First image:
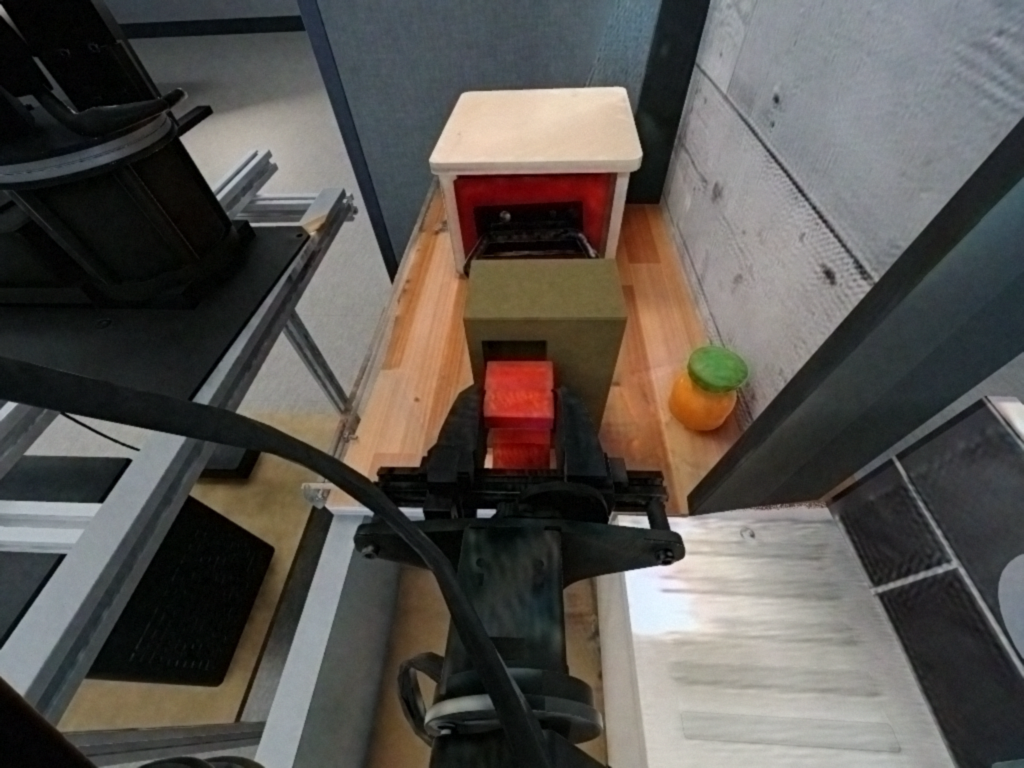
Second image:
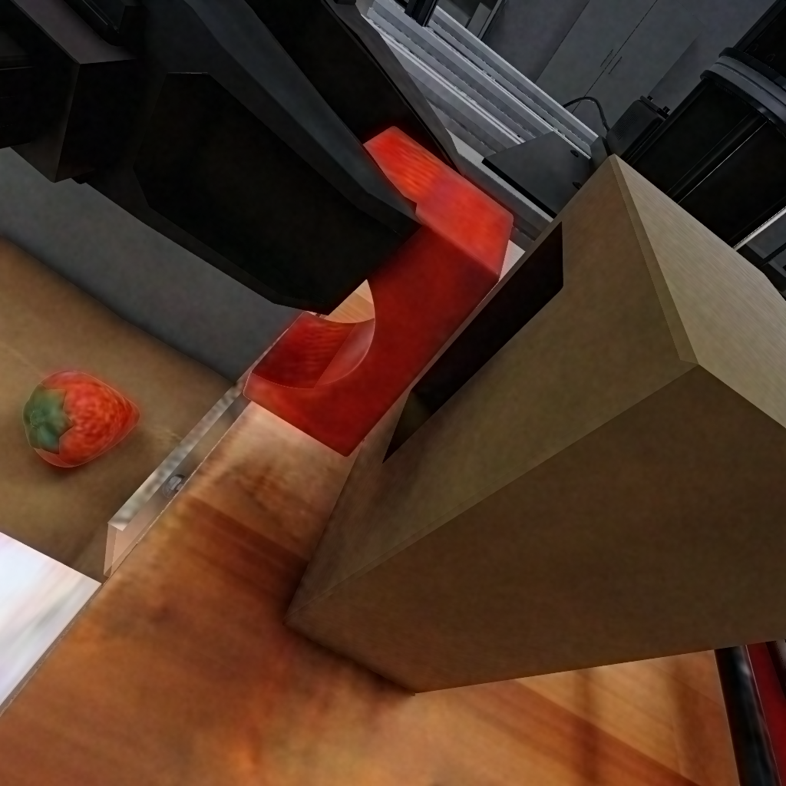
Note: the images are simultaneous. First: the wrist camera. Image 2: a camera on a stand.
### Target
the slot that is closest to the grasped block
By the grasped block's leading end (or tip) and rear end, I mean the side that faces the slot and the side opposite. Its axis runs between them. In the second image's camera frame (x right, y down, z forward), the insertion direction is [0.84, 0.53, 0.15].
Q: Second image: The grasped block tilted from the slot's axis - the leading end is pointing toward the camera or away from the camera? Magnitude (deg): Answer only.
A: Toward, 1 degree

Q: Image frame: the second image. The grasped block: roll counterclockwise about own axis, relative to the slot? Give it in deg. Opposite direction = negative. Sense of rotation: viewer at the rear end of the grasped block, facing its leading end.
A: 0
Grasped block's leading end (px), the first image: [521, 400]
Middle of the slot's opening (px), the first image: [516, 383]
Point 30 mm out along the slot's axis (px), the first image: [514, 435]
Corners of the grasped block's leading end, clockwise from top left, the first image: [487, 359], [552, 360], [548, 432], [496, 432]
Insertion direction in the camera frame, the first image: [0.03, -0.78, 0.62]
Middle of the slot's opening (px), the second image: [462, 355]
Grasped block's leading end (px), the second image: [422, 350]
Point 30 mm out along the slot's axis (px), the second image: [349, 281]
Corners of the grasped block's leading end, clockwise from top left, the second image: [516, 216], [502, 278], [346, 459], [381, 388]
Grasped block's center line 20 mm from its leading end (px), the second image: [346, 301]
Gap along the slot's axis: 8.2 mm
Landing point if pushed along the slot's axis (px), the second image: [452, 370]
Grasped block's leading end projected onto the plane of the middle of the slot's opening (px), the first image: [521, 387]
